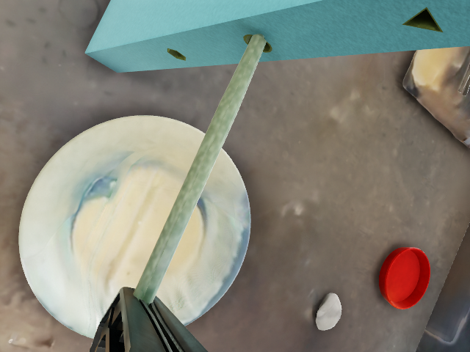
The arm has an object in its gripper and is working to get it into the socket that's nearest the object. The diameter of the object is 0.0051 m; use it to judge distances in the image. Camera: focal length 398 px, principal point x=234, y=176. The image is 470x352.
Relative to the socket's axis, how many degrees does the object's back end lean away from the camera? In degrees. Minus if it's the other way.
1
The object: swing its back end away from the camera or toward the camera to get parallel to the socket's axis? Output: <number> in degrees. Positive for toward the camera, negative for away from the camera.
1
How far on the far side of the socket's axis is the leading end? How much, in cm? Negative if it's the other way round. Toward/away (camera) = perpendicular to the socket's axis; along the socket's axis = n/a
-0.60
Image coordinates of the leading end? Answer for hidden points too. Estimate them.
x=260, y=35
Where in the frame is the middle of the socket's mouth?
x=257, y=43
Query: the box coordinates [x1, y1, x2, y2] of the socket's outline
[245, 35, 270, 51]
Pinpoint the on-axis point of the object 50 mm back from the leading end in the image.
x=181, y=212
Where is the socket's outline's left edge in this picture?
x=245, y=37
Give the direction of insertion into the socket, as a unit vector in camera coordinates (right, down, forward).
[0.40, -0.91, 0.09]
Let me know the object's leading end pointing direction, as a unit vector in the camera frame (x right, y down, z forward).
[0.40, -0.91, 0.08]
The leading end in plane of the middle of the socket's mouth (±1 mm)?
Yes
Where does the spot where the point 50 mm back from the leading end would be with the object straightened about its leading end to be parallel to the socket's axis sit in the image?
x=181, y=212
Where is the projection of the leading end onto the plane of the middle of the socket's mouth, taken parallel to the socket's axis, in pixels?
x=261, y=34
